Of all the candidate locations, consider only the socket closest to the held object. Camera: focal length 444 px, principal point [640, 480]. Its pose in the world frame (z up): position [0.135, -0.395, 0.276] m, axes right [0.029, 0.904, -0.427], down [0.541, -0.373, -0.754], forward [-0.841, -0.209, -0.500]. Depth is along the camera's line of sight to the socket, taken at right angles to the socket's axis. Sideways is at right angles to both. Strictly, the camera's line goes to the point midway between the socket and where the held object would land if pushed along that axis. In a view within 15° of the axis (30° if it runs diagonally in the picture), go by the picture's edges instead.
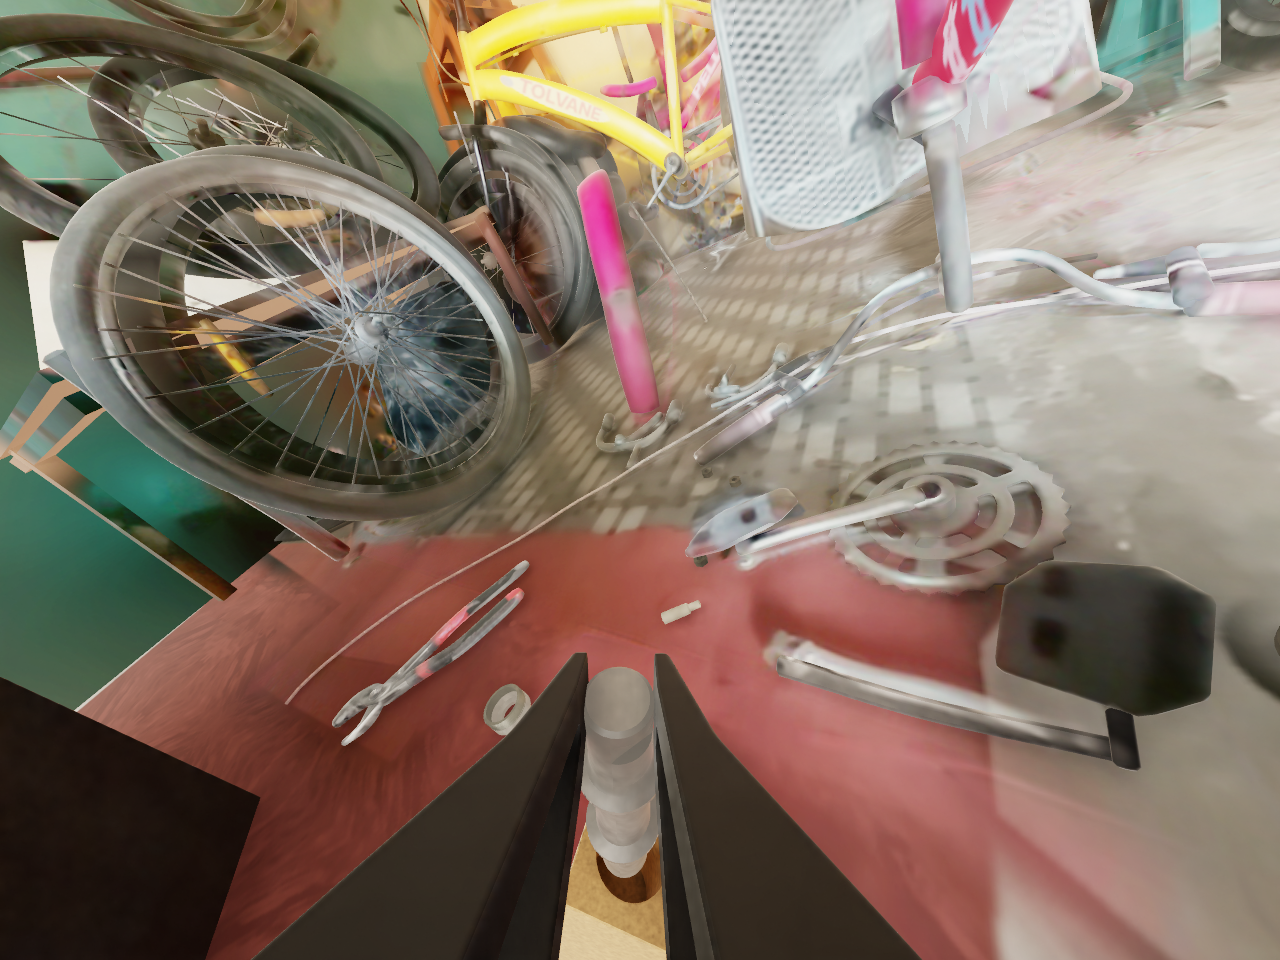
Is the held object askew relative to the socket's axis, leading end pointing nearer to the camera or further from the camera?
further
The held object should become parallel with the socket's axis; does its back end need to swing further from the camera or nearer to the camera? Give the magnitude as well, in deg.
further, 11 deg
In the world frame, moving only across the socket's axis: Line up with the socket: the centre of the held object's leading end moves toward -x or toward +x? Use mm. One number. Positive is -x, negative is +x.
1
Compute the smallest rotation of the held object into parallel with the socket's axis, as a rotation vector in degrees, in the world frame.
[-13, -5, 3]
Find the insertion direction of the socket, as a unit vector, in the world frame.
[0.04, -0.62, -0.79]
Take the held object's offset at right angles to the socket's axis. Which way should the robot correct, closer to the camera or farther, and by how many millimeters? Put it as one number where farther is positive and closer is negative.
+3 mm
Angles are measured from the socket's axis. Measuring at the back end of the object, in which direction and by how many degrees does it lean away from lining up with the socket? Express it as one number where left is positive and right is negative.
+8°
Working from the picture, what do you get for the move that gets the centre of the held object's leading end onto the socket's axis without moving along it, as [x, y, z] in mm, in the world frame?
[-0.6, 3.1, -2.5]
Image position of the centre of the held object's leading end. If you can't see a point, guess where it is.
[624, 849]
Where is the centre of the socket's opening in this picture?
[632, 854]
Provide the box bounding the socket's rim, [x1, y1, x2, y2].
[596, 812, 667, 902]
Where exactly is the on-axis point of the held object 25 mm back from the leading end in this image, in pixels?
[623, 824]
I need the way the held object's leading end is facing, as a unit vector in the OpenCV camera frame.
[-0.01, 0.81, 0.59]
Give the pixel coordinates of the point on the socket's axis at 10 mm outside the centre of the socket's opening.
[638, 842]
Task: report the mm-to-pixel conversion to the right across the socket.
2.9
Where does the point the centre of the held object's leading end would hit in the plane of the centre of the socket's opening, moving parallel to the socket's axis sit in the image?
[621, 856]
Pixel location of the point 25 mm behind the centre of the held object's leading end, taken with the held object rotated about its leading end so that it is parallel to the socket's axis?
[640, 816]
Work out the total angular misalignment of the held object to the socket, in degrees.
14 deg
